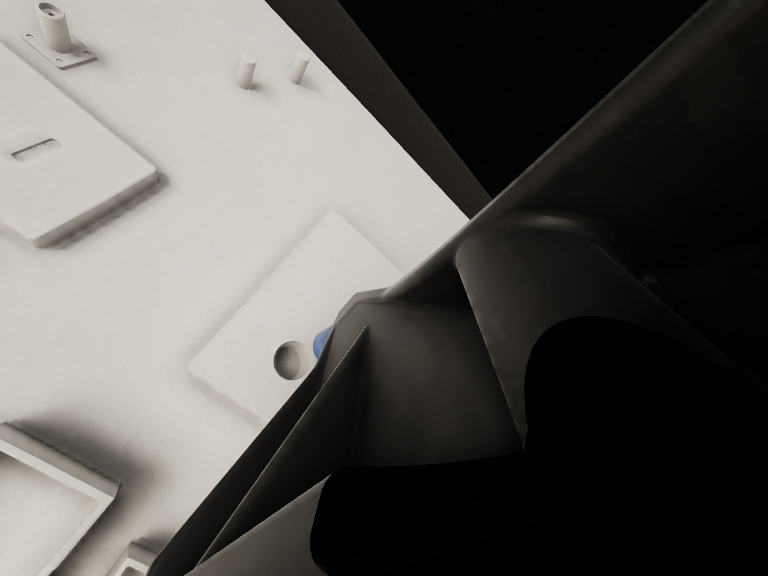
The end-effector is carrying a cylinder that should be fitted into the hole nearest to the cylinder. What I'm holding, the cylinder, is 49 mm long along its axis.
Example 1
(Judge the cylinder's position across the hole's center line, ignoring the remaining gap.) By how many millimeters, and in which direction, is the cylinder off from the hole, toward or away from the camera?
11.4 mm away from the camera
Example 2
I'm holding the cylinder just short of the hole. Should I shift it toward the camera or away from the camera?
I should shift it toward the camera.
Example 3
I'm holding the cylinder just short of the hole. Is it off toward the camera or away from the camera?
It's off away from the camera.
